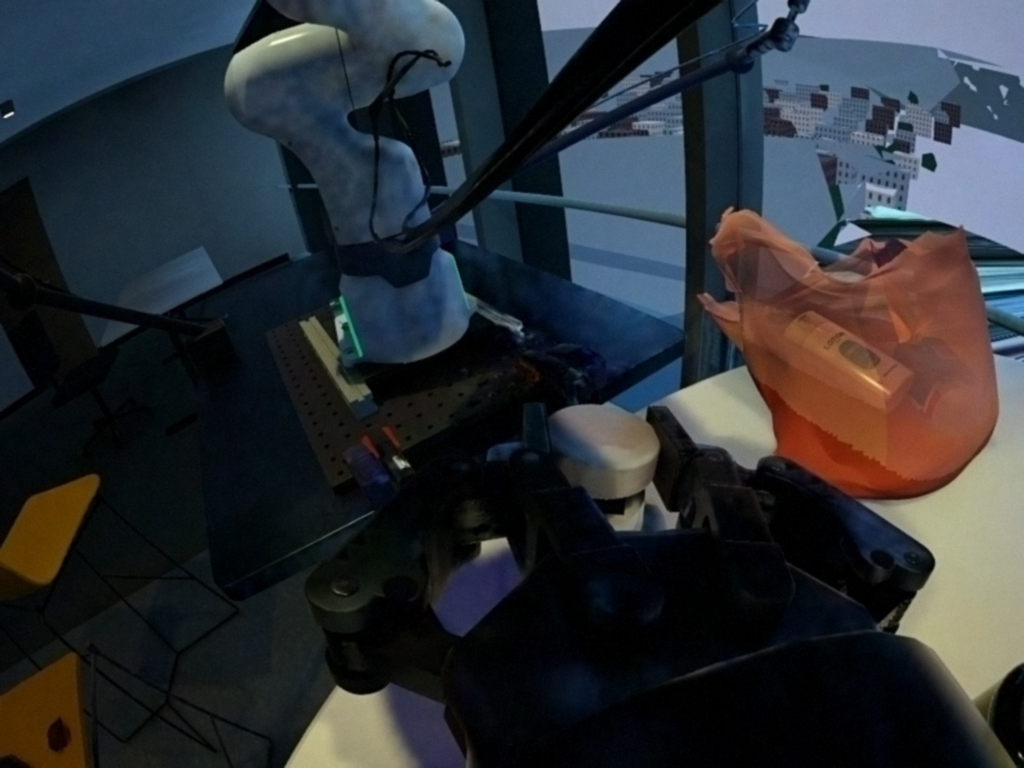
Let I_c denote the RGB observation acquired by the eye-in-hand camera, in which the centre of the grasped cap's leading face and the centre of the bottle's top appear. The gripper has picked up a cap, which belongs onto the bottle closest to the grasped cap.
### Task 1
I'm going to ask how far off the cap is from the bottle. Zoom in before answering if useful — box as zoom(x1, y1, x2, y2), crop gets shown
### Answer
zoom(520, 410, 700, 590)
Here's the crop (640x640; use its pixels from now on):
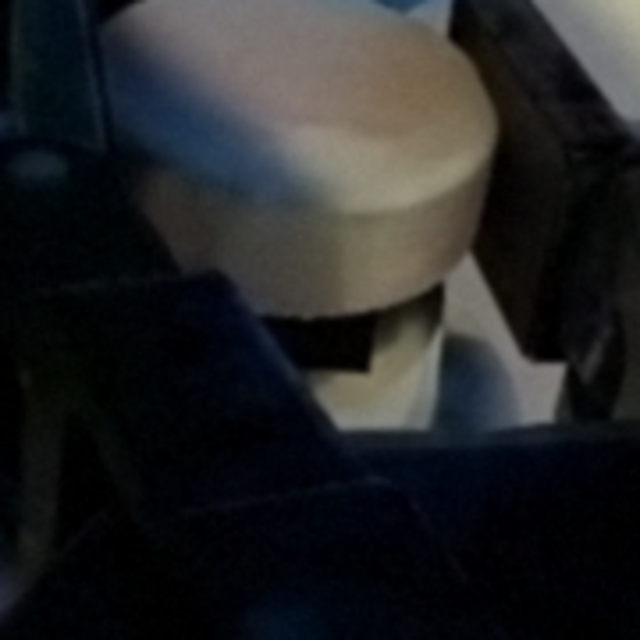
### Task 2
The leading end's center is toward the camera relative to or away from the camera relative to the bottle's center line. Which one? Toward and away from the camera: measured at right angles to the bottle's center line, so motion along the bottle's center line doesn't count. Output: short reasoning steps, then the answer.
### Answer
Leading end at x=275, y=187, bottle at x=278, y=288
Gap along the axis ≈ 16.5 mm
Pushed straight on, it lands at x=276, y=300
Its miss has a component of 11.9 px toward the camera
Scale that way ≈ 7.18 px/mm
Offset = 11.9 / 7.18 = 1.7 mm
Answer: toward
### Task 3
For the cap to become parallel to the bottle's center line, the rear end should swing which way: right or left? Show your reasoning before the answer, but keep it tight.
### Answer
Leading end at x=275, y=187
10 mm back along its center line: x=289, y=100
If it were straight, that would be at x=273, y=110
The difference has a component of 17.0 px right
At about 10.71 px/mm, that's 17.0 / 10.71 = 1.6 mm
Its rear end leans asin(1.6 / 10) = 9° that way, so its leading end points left
Answer: left
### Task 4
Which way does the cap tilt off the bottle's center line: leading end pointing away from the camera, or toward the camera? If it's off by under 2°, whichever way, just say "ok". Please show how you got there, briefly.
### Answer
If it were straight, the cap would be seen about 45° from end-on
It's seen about 55° from end-on
Its rear end leans 55 - 45 = 10° away from the camera, so its leading end points toward the camera
Answer: toward
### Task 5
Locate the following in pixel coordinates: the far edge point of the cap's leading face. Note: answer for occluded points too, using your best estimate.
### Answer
x=267, y=78
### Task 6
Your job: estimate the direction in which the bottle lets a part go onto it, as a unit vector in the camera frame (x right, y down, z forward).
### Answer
[0.13, 0.81, 0.56]
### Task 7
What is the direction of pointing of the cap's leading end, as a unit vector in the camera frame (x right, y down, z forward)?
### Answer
[-0.05, 0.89, 0.45]
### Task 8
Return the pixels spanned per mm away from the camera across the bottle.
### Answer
7.1
